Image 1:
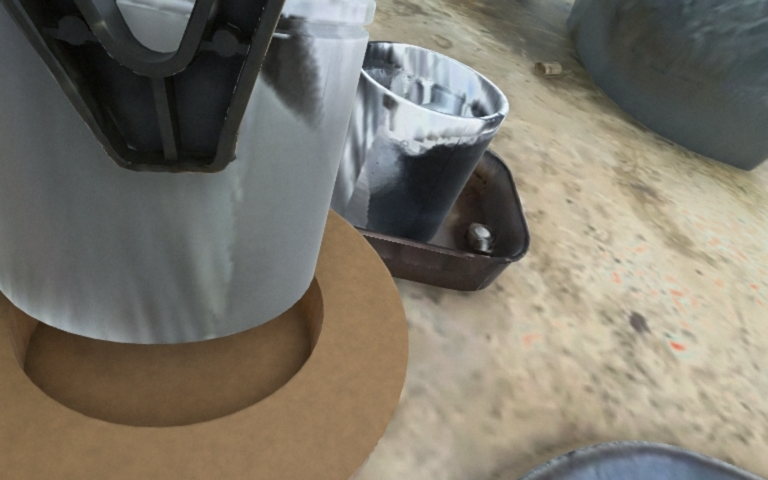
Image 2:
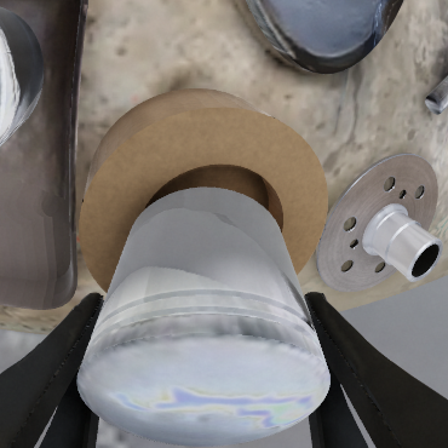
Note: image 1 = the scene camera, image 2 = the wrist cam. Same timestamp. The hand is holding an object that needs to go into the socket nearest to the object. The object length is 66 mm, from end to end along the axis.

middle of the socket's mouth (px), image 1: (183, 296)
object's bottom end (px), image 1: (172, 250)
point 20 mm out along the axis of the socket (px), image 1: (185, 227)
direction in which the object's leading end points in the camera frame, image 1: [-0.23, 0.85, 0.47]
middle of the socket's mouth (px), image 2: (213, 236)
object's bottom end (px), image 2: (205, 257)
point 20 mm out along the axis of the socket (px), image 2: (227, 267)
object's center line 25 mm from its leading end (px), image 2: (206, 305)
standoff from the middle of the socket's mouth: 8.5 mm
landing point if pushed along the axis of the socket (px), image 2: (200, 244)
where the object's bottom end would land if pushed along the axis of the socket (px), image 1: (172, 277)
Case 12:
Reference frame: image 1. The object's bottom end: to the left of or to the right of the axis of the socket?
left
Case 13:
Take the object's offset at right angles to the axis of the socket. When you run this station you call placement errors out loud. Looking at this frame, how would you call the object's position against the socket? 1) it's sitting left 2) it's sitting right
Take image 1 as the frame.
1
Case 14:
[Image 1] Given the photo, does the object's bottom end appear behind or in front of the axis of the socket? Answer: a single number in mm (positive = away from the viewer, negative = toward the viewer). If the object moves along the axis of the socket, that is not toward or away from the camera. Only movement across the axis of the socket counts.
5.6
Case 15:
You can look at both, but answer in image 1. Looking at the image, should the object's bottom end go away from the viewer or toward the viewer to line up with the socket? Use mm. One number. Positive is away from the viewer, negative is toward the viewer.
-5.6
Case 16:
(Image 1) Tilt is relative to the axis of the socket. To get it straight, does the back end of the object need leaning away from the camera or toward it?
Toward the camera
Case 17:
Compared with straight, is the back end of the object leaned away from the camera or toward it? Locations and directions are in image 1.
Away from the camera
